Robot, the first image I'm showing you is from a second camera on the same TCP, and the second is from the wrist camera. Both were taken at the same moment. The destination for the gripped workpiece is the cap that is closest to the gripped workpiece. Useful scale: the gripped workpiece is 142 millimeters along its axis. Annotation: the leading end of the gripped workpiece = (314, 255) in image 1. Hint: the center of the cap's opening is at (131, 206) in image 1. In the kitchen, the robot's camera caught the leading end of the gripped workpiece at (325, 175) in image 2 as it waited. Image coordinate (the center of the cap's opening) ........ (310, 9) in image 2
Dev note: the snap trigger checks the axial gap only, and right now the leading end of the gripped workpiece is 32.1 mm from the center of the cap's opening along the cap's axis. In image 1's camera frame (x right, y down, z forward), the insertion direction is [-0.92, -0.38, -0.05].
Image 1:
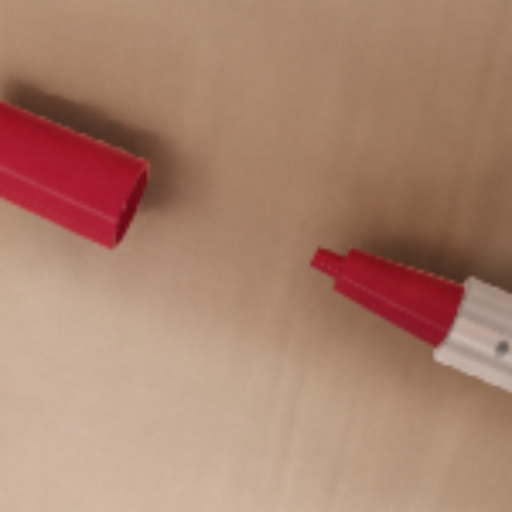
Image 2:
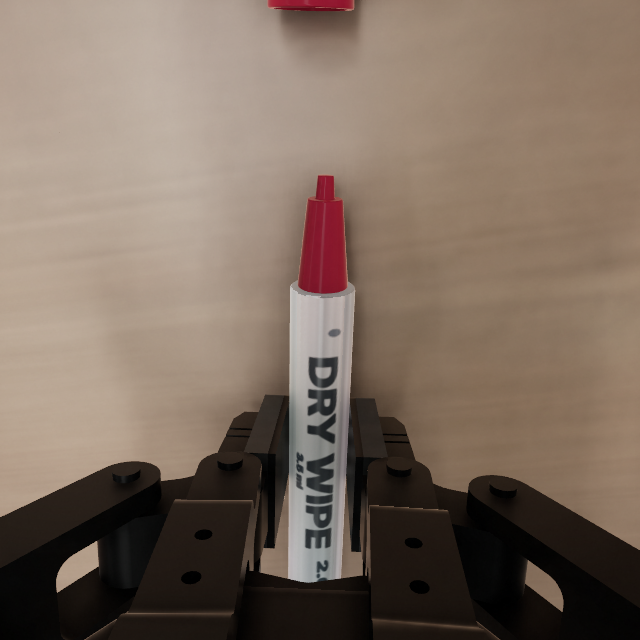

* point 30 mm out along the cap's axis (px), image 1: (293, 273)
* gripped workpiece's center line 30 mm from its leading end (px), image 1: (474, 327)
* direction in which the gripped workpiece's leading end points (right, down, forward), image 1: [-0.91, -0.41, 0.02]
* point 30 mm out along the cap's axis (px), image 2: (309, 167)
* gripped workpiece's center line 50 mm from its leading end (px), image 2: (320, 378)
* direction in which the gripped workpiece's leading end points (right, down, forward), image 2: [0.02, -0.93, -0.36]
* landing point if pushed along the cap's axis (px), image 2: (329, 10)
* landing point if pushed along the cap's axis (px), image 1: (140, 183)
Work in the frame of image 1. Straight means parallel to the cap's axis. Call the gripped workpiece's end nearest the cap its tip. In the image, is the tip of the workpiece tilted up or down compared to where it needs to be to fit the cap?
up
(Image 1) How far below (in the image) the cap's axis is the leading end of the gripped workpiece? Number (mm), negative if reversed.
-4
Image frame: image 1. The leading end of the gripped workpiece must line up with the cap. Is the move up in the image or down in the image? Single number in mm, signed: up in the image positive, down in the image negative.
-4
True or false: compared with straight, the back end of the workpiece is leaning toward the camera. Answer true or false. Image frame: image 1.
true
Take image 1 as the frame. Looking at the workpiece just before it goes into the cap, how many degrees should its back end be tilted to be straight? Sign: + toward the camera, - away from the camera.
-4°
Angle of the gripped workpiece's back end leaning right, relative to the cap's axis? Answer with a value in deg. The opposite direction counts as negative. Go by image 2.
0
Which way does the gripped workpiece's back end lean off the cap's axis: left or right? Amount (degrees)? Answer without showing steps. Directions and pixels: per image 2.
0°
